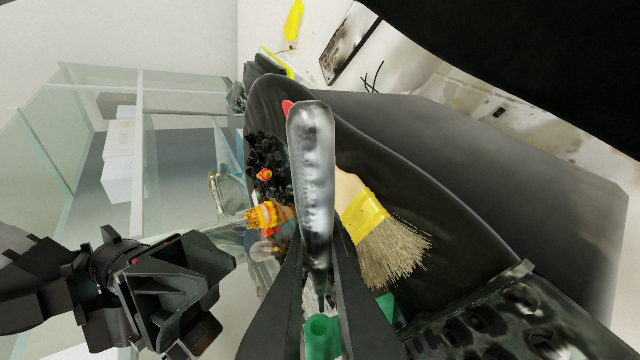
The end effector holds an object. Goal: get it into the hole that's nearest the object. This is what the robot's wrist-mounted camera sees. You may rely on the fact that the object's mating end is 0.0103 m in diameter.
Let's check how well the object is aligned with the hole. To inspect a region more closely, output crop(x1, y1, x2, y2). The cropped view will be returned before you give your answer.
crop(280, 260, 380, 360)
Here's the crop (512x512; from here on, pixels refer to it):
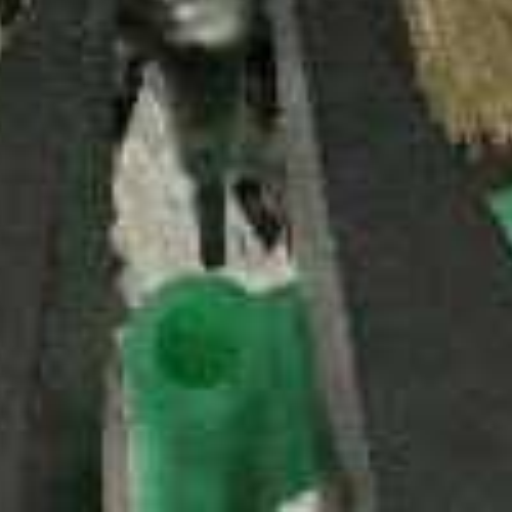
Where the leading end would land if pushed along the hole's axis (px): (213, 275)
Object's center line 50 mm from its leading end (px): (198, 13)
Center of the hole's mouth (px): (198, 342)
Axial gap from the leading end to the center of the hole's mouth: 3.8 mm
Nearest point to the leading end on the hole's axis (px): (197, 322)
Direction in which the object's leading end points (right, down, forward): [0.04, 0.91, 0.41]
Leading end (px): (213, 256)
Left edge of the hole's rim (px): (152, 345)
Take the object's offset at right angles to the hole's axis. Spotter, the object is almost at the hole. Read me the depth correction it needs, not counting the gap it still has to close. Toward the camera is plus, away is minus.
+10.5 mm
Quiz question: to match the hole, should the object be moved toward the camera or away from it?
Toward it
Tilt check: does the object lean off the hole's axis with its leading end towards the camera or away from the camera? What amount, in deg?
Away, 8°
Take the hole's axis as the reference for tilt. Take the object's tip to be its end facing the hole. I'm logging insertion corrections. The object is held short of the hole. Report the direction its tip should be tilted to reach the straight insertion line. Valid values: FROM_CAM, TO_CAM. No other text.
TO_CAM
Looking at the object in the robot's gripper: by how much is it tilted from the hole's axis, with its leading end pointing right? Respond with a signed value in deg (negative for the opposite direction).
1
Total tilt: 8°
